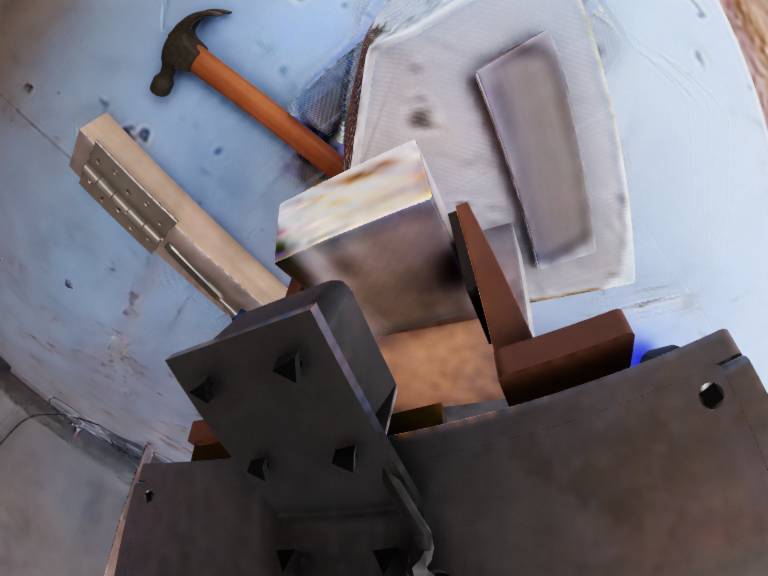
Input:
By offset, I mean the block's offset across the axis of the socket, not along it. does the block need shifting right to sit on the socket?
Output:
yes
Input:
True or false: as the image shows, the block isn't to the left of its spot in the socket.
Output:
False
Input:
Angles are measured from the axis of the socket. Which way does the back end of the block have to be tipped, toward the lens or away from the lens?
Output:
Away from the lens
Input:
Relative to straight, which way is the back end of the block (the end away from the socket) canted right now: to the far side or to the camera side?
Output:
Camera side
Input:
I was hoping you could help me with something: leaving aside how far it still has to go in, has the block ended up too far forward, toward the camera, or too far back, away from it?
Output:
forward
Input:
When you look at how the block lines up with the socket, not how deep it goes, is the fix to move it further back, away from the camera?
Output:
Yes
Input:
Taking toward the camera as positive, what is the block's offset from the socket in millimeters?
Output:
1.7 mm
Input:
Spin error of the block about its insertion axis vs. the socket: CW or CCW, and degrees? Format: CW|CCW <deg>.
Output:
CCW 9
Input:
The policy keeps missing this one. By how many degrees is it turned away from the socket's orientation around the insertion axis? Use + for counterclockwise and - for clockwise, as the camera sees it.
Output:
9°
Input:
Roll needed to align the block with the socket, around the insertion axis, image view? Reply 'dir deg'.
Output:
cw 9
